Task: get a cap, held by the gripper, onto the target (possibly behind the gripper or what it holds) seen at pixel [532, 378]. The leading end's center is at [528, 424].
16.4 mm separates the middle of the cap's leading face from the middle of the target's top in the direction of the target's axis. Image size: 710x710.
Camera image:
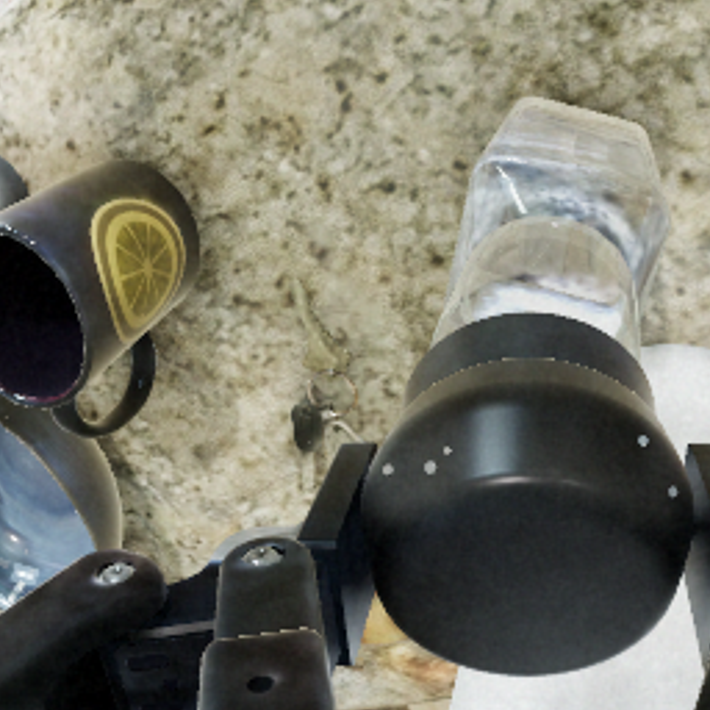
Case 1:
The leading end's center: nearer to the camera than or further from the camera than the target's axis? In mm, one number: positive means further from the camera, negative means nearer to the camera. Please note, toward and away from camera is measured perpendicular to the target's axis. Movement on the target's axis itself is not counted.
0.3
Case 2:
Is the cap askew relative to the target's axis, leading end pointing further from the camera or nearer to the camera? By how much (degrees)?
nearer, 3°
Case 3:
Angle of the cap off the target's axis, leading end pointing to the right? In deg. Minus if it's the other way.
-6
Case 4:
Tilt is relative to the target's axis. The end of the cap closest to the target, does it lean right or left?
It leans left.
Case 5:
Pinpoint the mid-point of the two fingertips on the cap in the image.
[530, 485]
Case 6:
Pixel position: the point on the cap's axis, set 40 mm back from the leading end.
[525, 586]
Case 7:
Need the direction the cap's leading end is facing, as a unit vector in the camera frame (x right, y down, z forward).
[0.10, -0.56, 0.82]
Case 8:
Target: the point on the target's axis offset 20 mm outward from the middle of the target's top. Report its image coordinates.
[522, 432]
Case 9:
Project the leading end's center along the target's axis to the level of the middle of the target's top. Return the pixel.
[536, 380]
